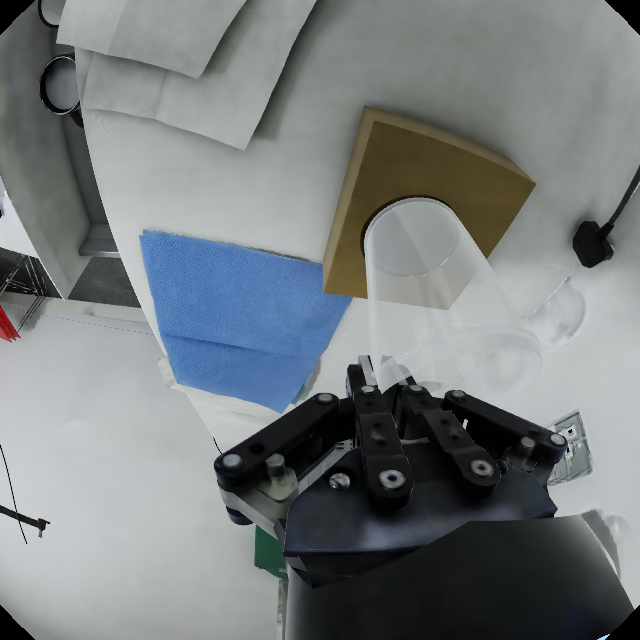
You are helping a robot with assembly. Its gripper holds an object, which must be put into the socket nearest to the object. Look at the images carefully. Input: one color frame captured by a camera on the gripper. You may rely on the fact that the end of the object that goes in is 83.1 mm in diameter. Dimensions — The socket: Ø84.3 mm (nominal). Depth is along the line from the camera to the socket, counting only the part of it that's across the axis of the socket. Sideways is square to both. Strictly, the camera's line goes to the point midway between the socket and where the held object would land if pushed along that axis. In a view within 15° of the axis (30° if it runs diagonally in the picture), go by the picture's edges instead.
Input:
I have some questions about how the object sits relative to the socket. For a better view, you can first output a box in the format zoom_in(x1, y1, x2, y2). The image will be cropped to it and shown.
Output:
zoom_in(260, 130, 580, 450)
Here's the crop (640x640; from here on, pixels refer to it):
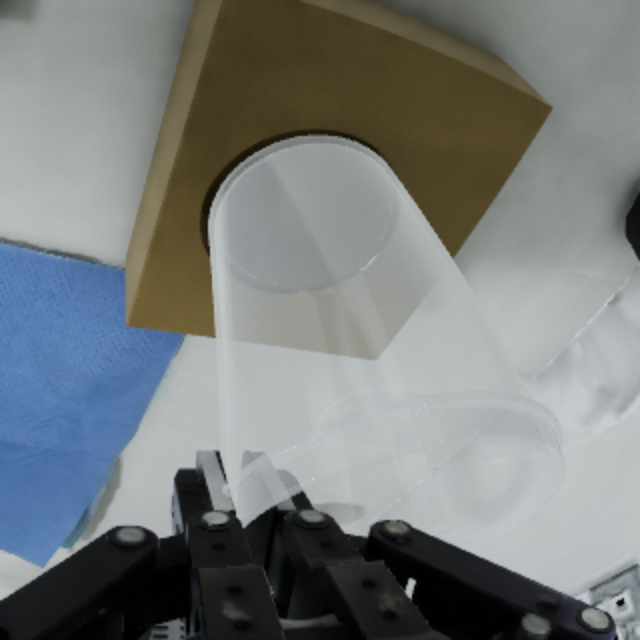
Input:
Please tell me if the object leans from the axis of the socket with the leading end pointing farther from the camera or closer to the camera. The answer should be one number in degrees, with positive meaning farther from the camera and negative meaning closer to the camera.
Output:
0
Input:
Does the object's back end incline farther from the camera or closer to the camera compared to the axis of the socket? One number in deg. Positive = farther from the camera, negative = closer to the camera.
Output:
0
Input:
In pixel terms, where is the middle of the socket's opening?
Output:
(304, 220)
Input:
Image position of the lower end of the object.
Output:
(306, 219)
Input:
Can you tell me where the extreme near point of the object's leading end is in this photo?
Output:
(277, 140)
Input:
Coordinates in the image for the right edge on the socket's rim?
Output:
(401, 188)
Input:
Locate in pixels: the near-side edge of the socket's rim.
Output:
(272, 136)
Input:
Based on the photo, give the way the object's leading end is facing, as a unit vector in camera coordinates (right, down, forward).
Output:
[0.00, -0.80, 0.60]
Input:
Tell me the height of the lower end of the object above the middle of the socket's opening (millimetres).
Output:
1 mm
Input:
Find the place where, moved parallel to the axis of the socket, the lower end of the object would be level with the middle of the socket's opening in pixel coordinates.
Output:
(306, 217)
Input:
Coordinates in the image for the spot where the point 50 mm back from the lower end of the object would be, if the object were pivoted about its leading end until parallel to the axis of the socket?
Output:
(337, 312)
